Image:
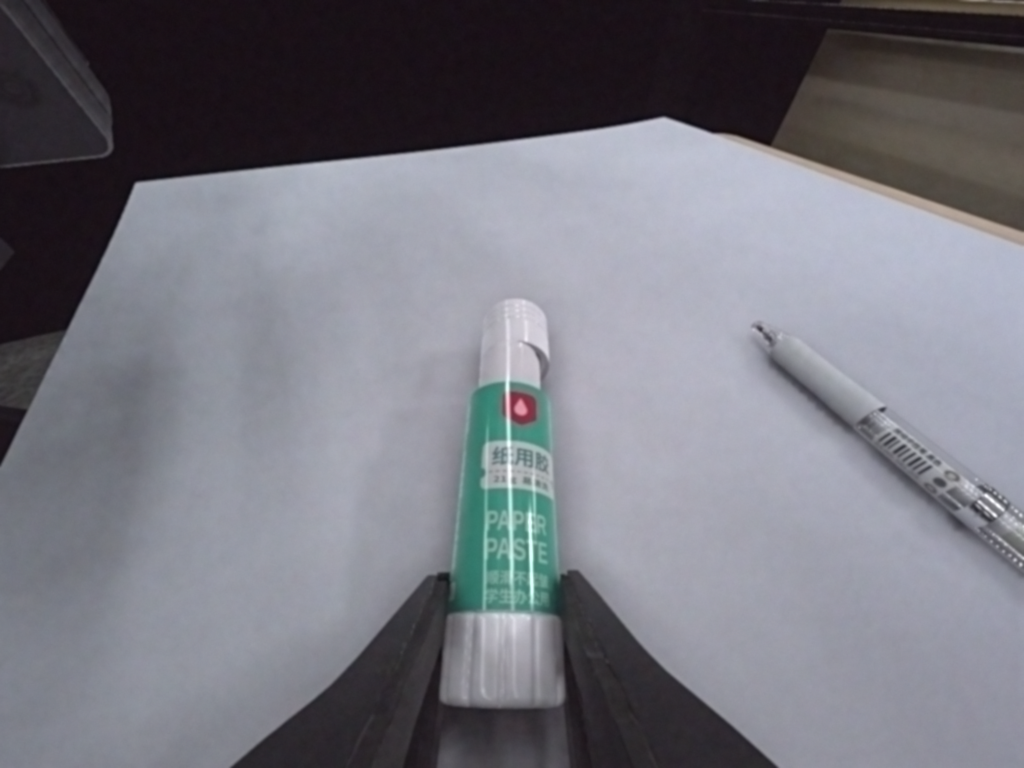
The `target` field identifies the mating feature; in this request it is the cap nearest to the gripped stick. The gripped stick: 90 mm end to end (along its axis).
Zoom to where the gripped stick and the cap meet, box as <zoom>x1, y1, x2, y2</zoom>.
<zoom>340, 250, 720, 630</zoom>
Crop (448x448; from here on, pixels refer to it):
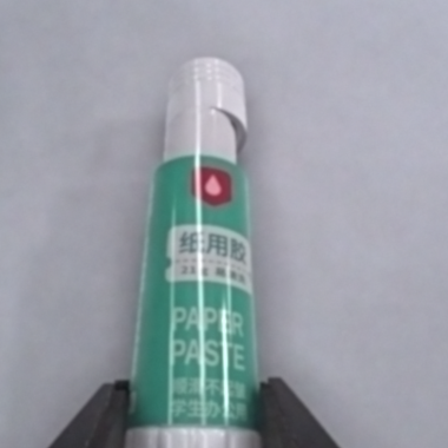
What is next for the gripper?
Swing the gripped stick's rear end 6° towards the camera, pivoting on its leading end. Move the gripped stick 1.7 mm right and 9.0 mm away from the camera. Then slide it straight in.
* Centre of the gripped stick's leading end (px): x=200, y=127
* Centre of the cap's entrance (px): x=206, y=138
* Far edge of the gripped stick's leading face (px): x=200, y=146
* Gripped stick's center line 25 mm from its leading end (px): x=198, y=202
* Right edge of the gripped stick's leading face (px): x=231, y=127
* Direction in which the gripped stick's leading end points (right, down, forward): [0.02, -0.80, 0.60]
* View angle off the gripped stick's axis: 49°
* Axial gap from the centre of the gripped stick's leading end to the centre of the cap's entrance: 4.9 mm
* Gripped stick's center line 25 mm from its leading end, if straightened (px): x=199, y=196
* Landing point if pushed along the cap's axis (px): x=200, y=116
